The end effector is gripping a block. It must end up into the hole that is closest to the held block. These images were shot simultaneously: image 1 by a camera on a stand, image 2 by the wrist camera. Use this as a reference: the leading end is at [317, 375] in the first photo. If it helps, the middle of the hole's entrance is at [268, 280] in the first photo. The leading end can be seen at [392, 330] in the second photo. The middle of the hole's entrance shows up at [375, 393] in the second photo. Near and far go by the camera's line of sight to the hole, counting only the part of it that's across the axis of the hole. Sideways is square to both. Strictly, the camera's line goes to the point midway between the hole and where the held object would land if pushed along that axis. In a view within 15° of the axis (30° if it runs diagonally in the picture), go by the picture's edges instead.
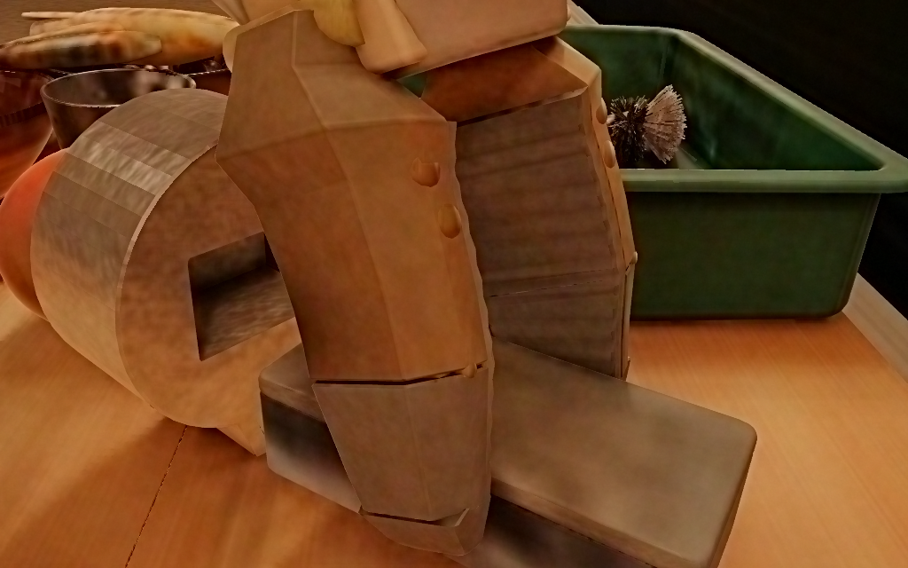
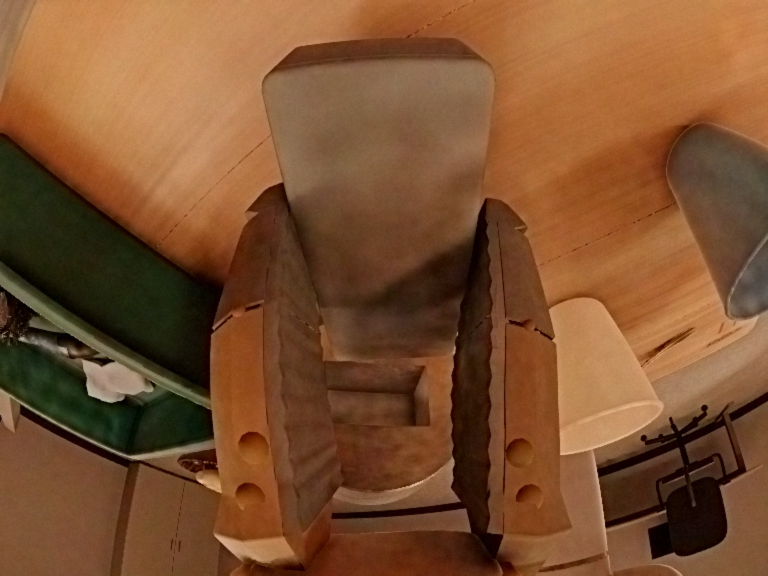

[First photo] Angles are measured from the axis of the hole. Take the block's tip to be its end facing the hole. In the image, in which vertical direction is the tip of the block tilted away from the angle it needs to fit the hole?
Down
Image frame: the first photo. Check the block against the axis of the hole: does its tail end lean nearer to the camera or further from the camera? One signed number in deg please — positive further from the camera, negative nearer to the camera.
6
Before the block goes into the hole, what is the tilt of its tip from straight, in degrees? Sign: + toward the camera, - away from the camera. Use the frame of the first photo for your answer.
+6°
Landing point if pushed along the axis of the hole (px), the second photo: [386, 360]
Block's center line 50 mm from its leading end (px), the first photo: [458, 433]
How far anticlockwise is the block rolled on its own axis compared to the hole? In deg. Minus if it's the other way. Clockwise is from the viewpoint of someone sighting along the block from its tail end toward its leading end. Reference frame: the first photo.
1
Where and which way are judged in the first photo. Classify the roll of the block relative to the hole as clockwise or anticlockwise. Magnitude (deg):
Anticlockwise, 1°
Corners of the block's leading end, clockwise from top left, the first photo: [253, 372], [366, 293], [368, 378], [264, 465]
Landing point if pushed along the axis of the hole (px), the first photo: [258, 340]
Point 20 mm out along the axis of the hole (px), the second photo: [378, 375]
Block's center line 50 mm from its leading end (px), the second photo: [388, 252]
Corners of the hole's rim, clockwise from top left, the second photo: [324, 360], [426, 365], [430, 426], [318, 422]
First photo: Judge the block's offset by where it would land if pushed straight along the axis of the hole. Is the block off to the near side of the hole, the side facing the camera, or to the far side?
far
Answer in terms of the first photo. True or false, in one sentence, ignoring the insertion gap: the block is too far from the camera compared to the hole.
True, it is too far from the camera.
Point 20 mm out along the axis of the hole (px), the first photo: [310, 302]
